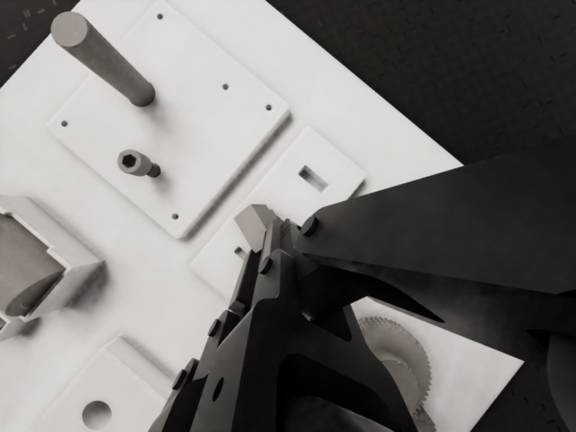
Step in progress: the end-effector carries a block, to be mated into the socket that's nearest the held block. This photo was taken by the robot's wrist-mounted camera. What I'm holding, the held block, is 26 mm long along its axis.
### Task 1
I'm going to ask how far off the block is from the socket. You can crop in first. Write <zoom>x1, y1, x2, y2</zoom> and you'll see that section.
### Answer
<zoom>220, 180, 320, 280</zoom>
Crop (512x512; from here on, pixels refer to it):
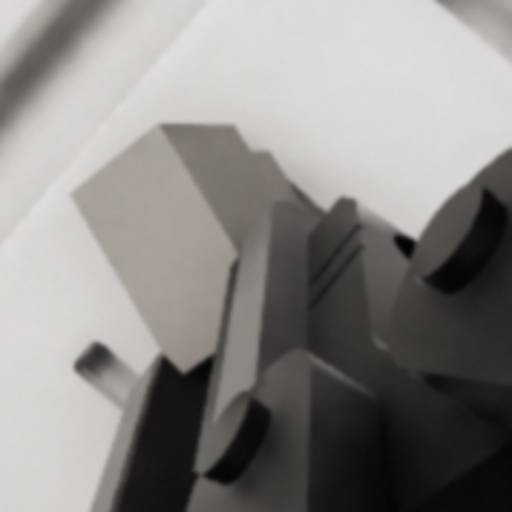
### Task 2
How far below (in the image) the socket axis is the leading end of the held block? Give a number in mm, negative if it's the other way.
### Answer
-0.5
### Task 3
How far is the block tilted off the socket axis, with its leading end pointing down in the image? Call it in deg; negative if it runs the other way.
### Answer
-4.0
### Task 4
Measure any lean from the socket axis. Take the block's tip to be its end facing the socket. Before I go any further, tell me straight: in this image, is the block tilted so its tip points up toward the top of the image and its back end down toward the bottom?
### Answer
Yes
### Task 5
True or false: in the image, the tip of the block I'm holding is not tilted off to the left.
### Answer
True
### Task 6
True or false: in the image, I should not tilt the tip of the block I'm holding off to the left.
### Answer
False
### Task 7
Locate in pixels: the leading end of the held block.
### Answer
[280, 226]
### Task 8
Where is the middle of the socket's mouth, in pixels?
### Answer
[283, 230]
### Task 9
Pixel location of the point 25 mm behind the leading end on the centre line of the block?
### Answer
[172, 249]
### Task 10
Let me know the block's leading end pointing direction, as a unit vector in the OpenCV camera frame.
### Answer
[0.35, -0.05, 0.94]
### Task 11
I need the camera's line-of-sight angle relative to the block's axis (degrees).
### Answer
24.8°
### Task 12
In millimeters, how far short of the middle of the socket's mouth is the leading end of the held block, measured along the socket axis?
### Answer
Hard to tell from nearly end-on: probably 0 to 13 mm. A look from the side would help.
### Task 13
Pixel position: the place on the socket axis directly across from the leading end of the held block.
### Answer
[282, 231]
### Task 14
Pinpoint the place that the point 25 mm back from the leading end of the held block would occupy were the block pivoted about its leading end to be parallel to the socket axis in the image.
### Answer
[265, 232]
